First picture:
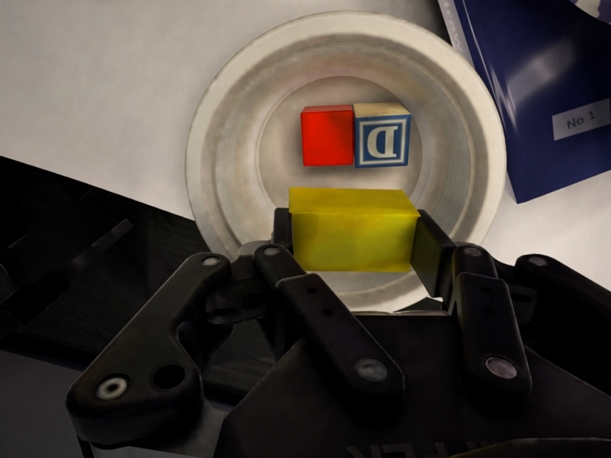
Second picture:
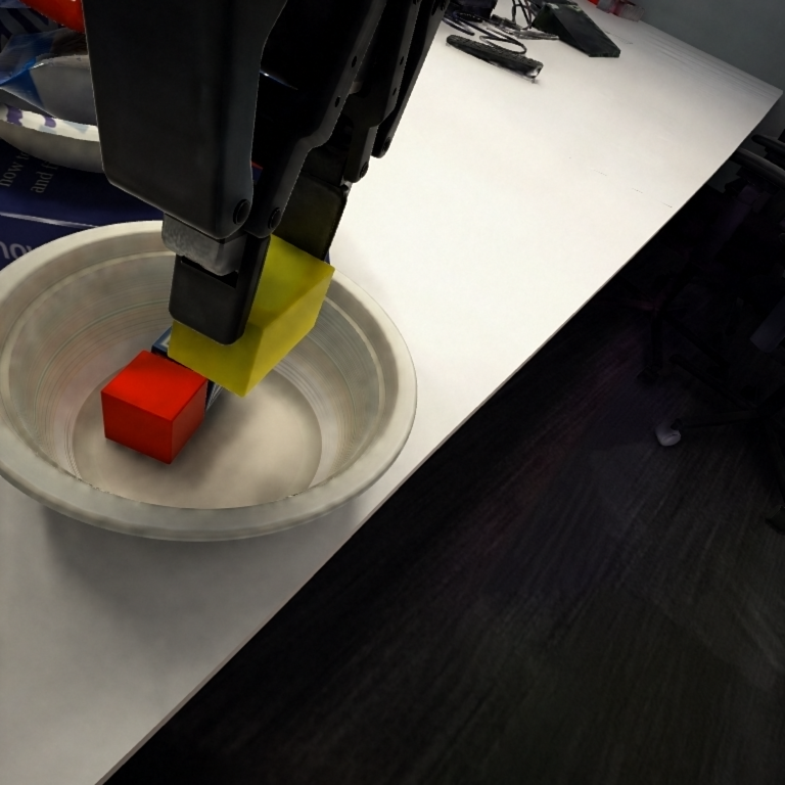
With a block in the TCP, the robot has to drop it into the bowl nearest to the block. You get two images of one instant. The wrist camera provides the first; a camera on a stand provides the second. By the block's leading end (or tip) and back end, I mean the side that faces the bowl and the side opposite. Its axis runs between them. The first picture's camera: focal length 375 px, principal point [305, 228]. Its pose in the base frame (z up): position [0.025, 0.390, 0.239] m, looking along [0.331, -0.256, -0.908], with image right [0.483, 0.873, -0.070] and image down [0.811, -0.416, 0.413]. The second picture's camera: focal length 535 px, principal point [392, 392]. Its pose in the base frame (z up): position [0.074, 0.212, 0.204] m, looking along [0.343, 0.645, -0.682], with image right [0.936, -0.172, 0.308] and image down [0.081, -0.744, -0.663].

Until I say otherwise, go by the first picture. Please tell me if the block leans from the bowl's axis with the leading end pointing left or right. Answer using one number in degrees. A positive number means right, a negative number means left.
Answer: -6
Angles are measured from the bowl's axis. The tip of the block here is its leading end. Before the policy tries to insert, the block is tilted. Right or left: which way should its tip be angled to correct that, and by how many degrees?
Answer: Right, 6 degrees
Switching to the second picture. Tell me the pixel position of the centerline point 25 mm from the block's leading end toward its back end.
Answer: [264, 284]
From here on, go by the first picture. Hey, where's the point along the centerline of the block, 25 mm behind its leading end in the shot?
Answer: [350, 239]
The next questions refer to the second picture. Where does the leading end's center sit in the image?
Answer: [247, 340]
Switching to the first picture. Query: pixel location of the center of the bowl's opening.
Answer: [339, 191]
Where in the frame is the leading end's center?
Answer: [343, 215]
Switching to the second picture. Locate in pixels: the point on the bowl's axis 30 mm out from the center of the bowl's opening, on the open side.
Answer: [224, 276]
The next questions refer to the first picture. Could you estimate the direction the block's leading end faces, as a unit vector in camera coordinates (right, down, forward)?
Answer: [-0.03, -0.46, 0.89]
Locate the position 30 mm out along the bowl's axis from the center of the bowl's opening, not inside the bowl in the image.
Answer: [340, 214]
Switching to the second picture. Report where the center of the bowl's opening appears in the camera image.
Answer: [217, 342]
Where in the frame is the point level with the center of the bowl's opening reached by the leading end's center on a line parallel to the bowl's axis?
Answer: [246, 350]
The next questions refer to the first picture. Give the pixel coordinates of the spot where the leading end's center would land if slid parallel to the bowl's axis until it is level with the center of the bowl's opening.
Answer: [343, 211]
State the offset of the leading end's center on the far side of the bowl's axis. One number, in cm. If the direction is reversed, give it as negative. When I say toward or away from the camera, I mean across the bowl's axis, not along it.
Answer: 1.1
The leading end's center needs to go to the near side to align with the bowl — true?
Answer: Yes
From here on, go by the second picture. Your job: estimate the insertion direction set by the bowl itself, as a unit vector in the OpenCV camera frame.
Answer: [-0.31, 0.66, 0.68]
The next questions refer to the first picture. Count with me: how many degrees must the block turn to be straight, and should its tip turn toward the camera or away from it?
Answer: 3 degrees, away from the camera.
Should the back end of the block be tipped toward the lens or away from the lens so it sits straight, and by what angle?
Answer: Toward the lens, 3°
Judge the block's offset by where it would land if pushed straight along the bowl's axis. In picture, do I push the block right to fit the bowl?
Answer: No
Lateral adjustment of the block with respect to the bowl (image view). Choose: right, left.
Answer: Left
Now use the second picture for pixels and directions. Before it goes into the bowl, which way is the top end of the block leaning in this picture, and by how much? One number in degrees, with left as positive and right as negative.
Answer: -5°
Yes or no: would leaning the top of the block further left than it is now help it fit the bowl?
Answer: yes
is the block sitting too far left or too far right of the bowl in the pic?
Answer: too far right
